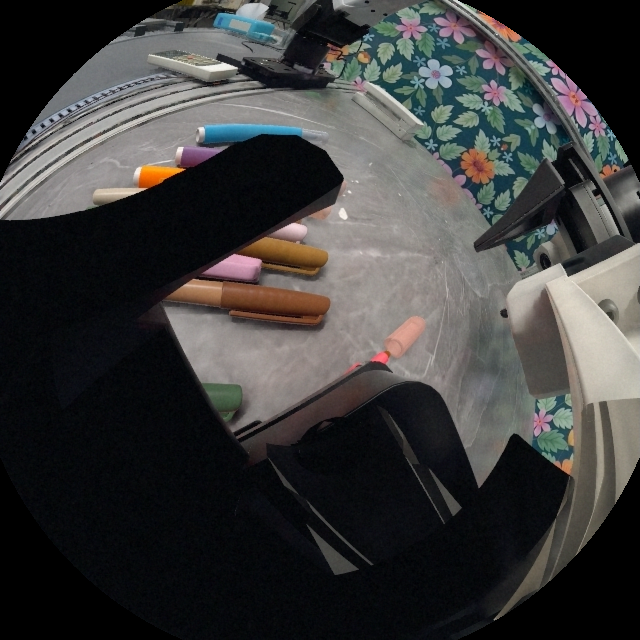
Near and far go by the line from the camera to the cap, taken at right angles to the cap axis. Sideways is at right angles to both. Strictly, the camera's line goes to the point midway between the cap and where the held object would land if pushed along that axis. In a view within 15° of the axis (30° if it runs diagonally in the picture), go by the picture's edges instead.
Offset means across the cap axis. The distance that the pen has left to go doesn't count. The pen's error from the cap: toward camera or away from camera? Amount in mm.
Toward camera, 2 mm.
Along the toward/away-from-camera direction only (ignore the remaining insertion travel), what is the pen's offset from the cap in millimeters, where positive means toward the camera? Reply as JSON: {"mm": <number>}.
{"mm": 2}
